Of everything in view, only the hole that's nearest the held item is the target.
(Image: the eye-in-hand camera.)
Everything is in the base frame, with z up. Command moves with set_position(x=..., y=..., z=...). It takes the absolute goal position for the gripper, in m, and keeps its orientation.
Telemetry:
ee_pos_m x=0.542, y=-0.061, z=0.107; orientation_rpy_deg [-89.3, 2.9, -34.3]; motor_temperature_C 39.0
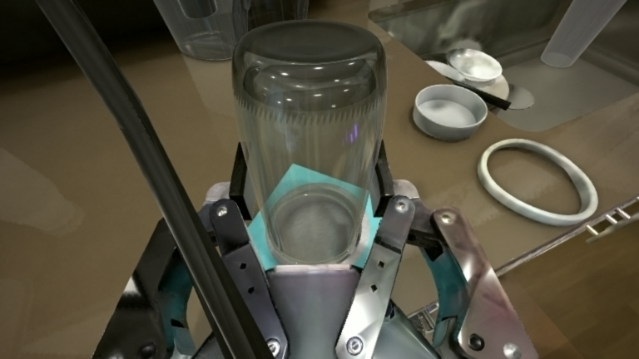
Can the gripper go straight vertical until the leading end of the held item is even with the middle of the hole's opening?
set_position(x=0.542, y=-0.061, z=0.088)

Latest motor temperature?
39.0 C
